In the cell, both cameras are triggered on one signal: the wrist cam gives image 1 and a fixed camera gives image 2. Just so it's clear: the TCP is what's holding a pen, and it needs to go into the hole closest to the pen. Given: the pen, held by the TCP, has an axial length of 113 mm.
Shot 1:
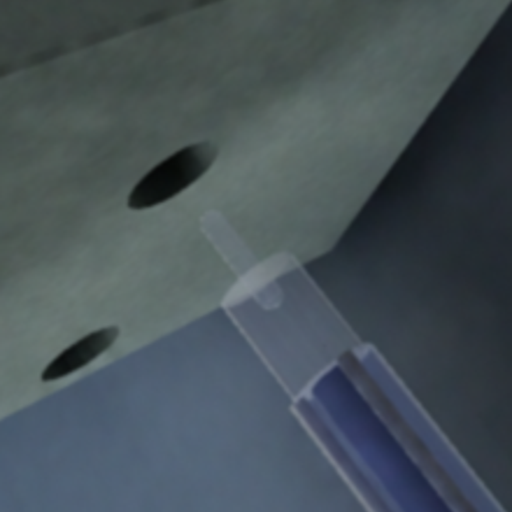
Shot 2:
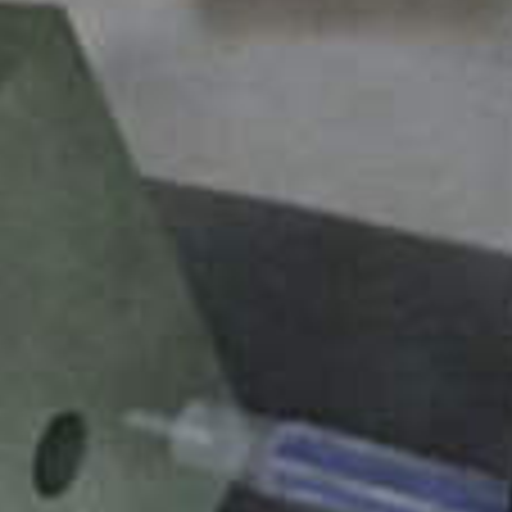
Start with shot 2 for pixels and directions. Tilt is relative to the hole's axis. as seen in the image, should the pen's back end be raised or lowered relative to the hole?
it should be lowered.
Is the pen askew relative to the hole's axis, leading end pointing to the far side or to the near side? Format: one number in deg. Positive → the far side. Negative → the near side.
-3
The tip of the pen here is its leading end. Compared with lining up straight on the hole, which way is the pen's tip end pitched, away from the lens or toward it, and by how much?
Toward the lens, 3°
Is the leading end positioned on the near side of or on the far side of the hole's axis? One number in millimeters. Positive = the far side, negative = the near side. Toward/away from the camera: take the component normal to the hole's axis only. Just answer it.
-1
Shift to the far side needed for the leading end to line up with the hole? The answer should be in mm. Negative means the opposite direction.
1
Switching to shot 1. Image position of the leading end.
(205, 213)
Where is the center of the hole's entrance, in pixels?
(174, 175)
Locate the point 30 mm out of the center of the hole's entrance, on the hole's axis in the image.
(356, 438)
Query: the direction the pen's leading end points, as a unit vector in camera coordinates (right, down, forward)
[-0.61, -0.71, 0.35]
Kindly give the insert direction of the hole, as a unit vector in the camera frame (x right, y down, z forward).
[-0.57, -0.75, 0.33]
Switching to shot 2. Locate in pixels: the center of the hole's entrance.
(60, 455)
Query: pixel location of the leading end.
(126, 416)
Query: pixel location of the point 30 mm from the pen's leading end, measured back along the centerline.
(381, 489)
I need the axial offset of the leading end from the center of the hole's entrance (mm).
7 mm
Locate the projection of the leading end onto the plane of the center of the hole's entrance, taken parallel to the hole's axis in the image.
(74, 400)
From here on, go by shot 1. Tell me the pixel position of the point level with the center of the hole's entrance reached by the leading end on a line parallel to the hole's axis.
(164, 154)
